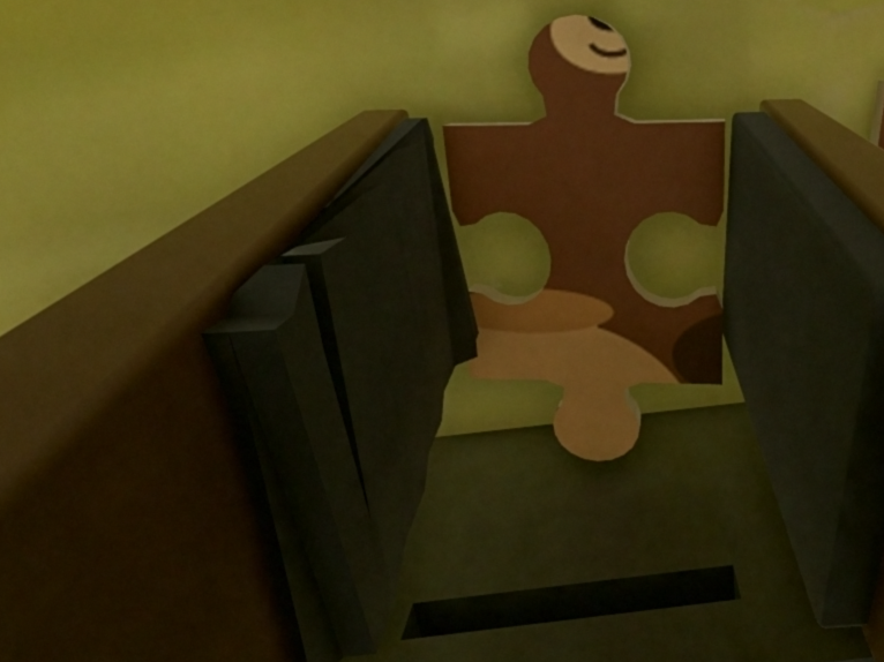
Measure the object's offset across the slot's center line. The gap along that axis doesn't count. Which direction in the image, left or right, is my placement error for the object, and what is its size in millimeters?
Right, 5 mm
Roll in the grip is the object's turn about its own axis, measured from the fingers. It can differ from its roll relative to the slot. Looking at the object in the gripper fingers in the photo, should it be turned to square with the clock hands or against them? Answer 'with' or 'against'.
against
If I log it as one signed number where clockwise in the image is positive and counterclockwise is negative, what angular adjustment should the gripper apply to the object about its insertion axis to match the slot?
-9°
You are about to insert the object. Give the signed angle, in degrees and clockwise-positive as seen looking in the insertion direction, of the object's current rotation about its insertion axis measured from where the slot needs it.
+9°
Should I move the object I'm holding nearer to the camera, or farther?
I should move it nearer.
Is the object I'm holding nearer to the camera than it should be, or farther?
It's farther than it should be.
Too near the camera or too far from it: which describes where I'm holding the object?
Too far from it.
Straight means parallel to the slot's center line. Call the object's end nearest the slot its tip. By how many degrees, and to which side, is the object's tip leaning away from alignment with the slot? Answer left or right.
4 degrees, left
